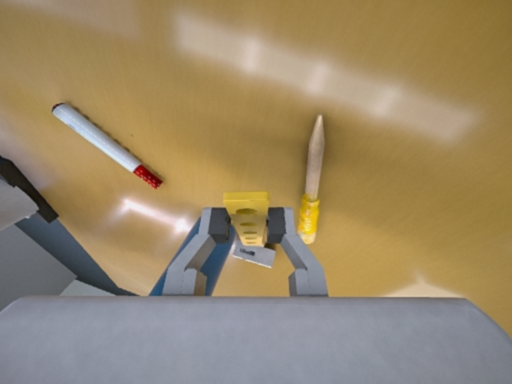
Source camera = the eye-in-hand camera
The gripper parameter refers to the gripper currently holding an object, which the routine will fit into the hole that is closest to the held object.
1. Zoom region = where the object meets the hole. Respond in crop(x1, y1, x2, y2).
crop(200, 190, 300, 290)
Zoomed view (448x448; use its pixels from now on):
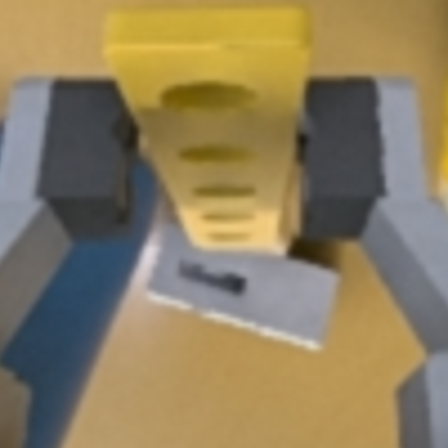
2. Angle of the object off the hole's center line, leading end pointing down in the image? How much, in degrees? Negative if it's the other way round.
-1
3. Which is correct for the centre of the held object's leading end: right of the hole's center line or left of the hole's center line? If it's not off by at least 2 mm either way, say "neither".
right
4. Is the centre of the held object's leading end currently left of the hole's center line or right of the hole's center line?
right
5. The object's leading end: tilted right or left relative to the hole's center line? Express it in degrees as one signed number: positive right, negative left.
-1
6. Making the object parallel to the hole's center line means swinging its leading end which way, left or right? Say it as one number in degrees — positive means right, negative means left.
1
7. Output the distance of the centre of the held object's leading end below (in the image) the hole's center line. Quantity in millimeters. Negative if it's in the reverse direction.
-4
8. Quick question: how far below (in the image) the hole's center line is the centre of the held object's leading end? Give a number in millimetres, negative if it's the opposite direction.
-4
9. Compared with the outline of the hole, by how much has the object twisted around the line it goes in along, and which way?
Anticlockwise, 16°.
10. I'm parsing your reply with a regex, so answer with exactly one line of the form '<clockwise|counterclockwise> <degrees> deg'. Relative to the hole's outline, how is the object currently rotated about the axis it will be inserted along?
counterclockwise 16 deg
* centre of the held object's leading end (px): (233, 236)
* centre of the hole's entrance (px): (211, 277)
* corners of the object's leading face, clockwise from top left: (193, 227), (272, 227), (272, 246), (193, 246)
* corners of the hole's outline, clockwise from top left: (181, 258), (247, 278), (242, 295), (176, 275)
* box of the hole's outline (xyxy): [176, 258, 247, 295]
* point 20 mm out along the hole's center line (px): (208, 269)
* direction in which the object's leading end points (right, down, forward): [-0.01, 0.40, 0.92]
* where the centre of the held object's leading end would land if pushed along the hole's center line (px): (238, 266)
